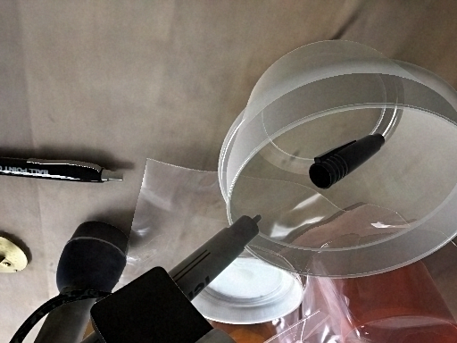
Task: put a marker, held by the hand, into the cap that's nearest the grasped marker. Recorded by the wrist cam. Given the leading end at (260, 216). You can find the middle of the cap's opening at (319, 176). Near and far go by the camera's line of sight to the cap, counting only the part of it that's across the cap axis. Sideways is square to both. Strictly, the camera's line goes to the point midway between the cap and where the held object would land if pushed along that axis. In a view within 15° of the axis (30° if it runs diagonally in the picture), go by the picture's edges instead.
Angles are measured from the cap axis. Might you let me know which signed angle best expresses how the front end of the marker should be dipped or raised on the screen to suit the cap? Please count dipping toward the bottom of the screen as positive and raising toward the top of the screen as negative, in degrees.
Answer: +7°

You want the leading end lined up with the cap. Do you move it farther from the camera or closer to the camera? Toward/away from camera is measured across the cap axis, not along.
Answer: Closer

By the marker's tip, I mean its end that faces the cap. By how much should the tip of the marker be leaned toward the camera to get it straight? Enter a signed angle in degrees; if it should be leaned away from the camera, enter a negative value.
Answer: 4°

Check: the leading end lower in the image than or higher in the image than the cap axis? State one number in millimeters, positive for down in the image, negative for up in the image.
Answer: 0.7

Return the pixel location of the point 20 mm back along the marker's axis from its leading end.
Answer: (226, 245)

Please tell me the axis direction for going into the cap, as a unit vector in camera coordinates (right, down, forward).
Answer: [0.75, -0.37, 0.55]

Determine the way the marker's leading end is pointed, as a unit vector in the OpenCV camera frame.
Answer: [0.65, -0.43, 0.62]

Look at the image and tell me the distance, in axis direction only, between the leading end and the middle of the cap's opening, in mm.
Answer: 35.7

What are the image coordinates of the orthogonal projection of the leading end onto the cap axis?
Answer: (263, 211)

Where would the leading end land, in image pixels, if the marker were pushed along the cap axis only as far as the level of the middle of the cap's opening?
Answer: (316, 180)

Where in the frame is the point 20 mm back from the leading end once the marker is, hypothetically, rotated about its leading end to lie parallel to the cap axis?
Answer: (220, 241)
